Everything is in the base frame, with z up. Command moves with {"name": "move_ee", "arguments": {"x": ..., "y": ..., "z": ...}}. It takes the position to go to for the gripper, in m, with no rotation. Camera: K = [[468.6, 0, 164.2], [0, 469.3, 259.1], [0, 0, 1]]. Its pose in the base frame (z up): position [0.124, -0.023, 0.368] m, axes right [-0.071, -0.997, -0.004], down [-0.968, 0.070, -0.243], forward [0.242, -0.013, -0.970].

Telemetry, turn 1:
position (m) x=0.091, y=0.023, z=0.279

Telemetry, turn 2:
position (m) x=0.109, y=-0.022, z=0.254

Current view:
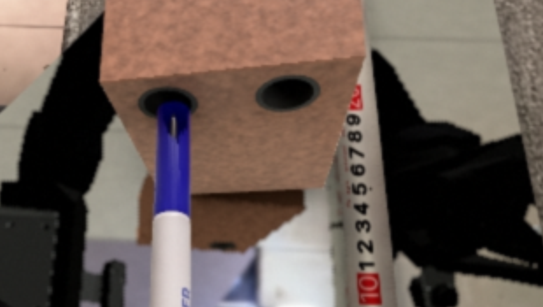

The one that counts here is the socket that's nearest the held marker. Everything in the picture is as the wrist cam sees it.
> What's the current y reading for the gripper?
-0.022 m

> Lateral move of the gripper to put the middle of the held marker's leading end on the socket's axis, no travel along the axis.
{"name": "move_ee", "arguments": {"x": 0.109, "y": -0.020, "z": 0.252}}

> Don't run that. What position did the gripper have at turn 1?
x=0.091, y=0.023, z=0.279
